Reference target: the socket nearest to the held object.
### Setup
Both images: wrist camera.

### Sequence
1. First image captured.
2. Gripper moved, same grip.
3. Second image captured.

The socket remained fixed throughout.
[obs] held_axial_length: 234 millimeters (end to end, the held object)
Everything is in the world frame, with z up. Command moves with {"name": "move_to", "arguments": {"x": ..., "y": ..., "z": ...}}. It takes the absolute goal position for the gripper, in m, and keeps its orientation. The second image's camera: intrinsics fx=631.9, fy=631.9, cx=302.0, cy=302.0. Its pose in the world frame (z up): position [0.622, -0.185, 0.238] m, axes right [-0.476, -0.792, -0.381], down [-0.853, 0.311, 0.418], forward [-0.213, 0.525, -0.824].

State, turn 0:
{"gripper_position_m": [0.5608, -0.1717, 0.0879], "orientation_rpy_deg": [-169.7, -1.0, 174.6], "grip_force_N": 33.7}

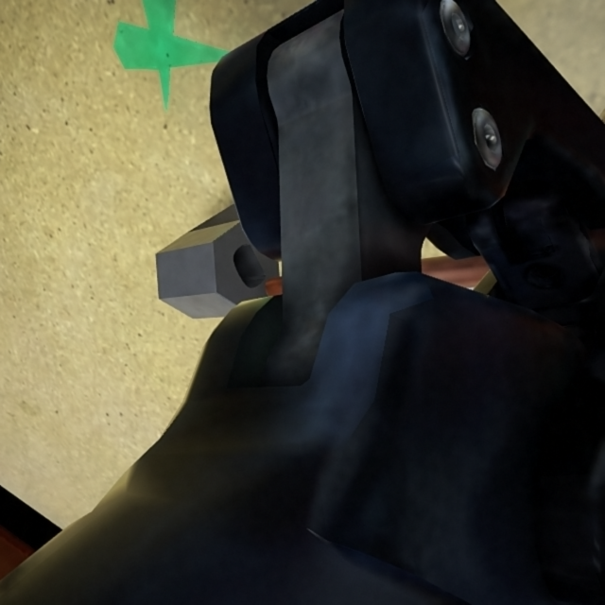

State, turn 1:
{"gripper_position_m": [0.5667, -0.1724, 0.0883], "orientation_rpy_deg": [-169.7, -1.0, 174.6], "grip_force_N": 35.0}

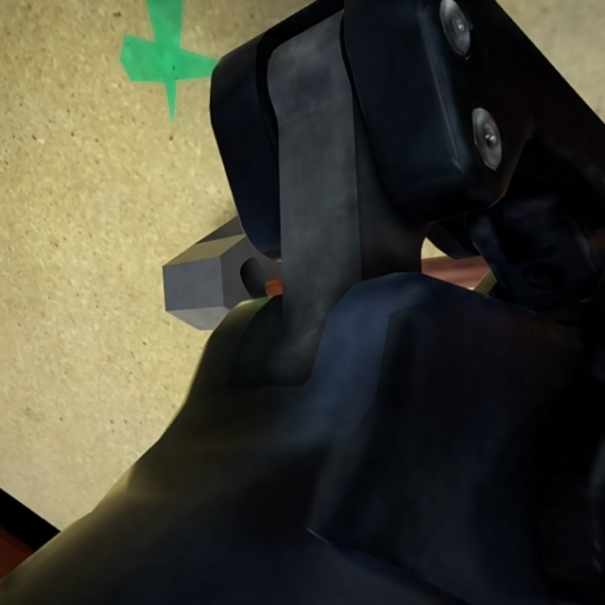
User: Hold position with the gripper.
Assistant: {"name": "move_to", "arguments": {"x": 0.5667, "y": -0.1724, "z": 0.0883}}
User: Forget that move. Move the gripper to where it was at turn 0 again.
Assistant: {"name": "move_to", "arguments": {"x": 0.5608, "y": -0.1717, "z": 0.0879}}
